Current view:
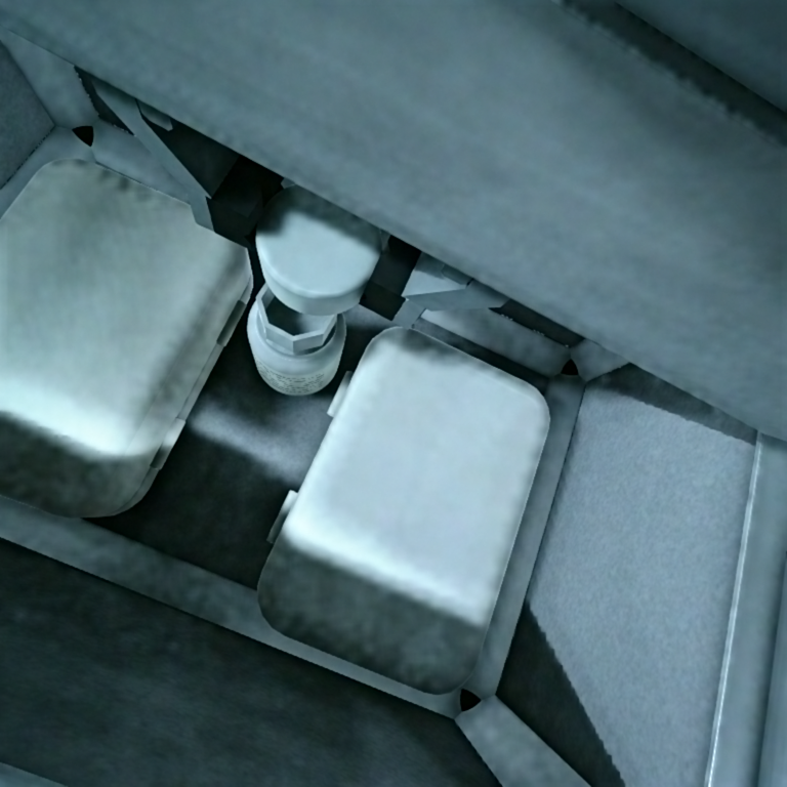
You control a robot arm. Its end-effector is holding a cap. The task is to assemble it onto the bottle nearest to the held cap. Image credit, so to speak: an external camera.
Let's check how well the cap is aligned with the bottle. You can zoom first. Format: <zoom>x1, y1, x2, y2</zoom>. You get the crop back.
<zoom>200, 180, 430, 410</zoom>
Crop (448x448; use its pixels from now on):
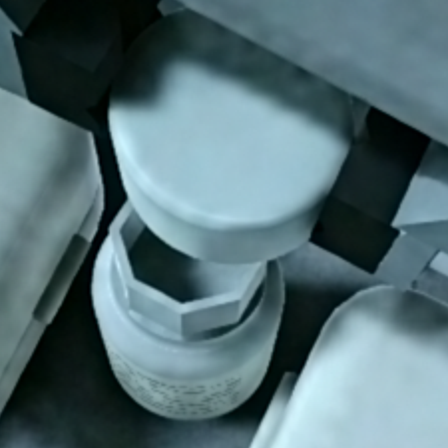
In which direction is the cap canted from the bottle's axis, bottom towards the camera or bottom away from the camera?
Away
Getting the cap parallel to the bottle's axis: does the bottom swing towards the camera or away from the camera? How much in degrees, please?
6° towards
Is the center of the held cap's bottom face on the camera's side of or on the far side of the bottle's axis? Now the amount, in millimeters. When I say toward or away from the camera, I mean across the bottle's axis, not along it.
2.9 mm to the far side
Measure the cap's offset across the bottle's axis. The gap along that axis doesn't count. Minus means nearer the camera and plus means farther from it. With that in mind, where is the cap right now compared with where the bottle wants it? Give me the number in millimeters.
+2.9 mm
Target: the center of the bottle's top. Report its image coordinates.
[189, 239]
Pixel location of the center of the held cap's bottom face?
[232, 161]
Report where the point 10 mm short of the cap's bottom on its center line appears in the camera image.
[233, 126]
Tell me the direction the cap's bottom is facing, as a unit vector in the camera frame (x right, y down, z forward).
[-0.18, 0.15, 0.97]
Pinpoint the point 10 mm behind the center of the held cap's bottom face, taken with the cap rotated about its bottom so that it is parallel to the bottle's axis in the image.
[235, 119]
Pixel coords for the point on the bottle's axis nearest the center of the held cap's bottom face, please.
[189, 176]
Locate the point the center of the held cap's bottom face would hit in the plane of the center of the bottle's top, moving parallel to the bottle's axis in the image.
[227, 225]
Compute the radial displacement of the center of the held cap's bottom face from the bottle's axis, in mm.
6.4
